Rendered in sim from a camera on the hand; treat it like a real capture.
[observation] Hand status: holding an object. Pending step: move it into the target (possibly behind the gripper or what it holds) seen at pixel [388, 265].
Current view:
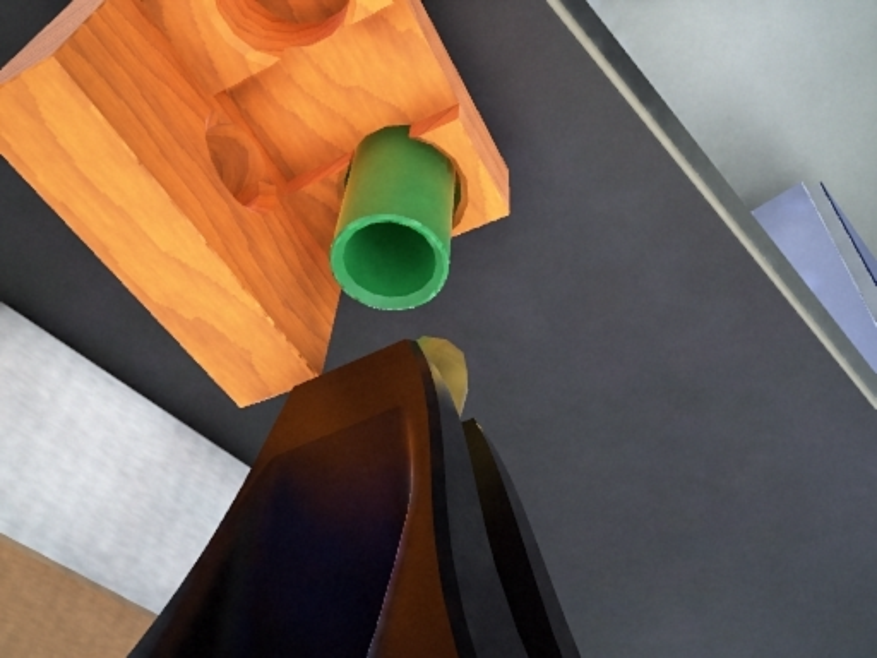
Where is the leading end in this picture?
(437, 354)

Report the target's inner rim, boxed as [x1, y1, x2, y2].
[338, 222, 439, 304]

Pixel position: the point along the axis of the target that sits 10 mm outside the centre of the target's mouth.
(381, 308)

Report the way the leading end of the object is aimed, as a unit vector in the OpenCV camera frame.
[0.24, -0.72, 0.65]

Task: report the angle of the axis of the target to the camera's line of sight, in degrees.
38

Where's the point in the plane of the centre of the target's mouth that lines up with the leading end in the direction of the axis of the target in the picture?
(440, 315)

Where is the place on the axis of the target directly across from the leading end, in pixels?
(382, 303)

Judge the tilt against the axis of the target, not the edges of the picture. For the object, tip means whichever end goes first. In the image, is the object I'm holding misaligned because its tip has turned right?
Yes

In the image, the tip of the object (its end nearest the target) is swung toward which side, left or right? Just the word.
right

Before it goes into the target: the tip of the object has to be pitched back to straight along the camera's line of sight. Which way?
Away from the lens

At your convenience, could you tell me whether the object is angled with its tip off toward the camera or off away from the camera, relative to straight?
Toward

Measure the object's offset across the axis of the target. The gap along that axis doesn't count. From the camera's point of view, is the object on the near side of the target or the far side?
The far side.

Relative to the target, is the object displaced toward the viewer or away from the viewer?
Away from the viewer

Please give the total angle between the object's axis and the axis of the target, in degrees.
13
